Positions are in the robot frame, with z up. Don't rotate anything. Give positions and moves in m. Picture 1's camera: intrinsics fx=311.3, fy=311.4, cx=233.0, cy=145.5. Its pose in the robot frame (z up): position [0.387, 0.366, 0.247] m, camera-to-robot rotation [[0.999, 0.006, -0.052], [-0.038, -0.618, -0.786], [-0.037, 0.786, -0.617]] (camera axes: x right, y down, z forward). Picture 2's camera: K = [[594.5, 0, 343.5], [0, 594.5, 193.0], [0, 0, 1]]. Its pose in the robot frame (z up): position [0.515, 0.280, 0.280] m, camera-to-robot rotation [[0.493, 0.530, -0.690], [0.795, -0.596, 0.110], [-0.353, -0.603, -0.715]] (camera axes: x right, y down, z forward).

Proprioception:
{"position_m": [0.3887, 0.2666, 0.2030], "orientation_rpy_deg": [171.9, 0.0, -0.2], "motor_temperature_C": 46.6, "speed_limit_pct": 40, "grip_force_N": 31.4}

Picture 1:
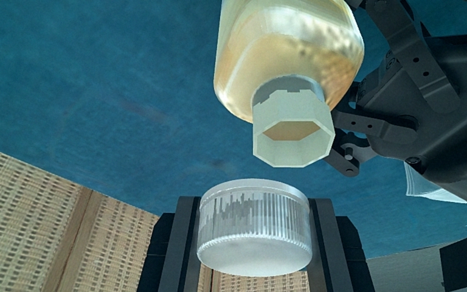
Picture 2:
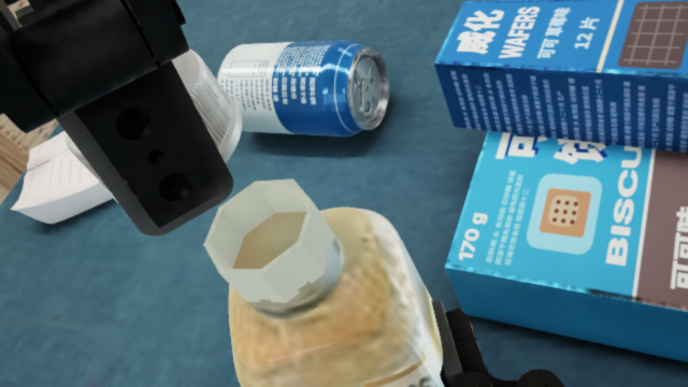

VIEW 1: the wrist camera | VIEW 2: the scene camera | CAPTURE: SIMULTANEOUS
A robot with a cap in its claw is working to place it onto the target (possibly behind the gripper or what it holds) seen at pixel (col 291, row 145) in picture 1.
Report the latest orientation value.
[171.9, 0.0, -0.2]
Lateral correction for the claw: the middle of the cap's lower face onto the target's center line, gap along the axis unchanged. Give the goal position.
[0.4028, 0.2714, 0.2030]
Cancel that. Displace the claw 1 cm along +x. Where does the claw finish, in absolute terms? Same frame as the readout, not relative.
[0.3987, 0.2666, 0.2030]
